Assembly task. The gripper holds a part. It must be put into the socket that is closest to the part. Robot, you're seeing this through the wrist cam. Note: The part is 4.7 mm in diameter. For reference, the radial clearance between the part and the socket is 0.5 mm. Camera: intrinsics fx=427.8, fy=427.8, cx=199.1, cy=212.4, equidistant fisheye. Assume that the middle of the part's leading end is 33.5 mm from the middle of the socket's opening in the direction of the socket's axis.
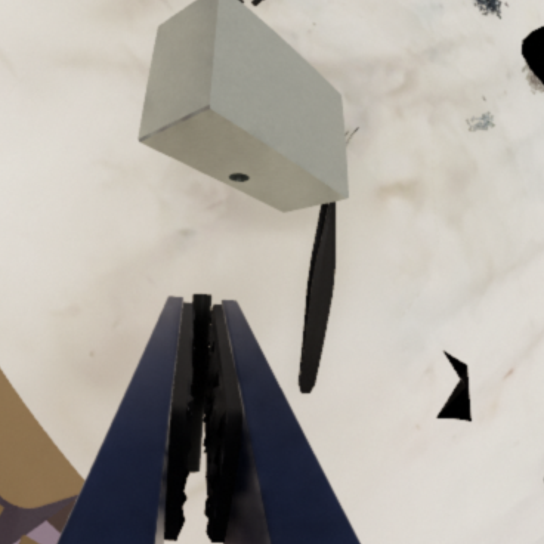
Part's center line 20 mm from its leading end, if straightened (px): x=195, y=375
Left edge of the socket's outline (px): x=228, y=176
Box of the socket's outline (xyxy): [228, 173, 249, 181]
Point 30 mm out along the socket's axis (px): x=232, y=285
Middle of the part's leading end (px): x=202, y=294
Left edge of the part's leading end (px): x=192, y=293
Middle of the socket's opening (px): x=239, y=177
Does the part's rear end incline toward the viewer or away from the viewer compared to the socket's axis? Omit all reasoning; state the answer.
Away
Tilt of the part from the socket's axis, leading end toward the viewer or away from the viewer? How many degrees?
4 deg toward
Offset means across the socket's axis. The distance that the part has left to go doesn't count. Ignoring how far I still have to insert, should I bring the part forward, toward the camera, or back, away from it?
I should bring it back.
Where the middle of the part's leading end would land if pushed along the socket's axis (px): x=212, y=170
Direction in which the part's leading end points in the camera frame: [0.07, -0.97, 0.25]
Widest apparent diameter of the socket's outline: 21 px
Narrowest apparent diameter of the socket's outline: 8 px
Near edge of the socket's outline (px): x=239, y=173
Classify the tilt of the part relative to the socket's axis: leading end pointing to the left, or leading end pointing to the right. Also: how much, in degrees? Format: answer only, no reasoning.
1 deg left
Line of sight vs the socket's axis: 66 deg
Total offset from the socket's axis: 8 mm
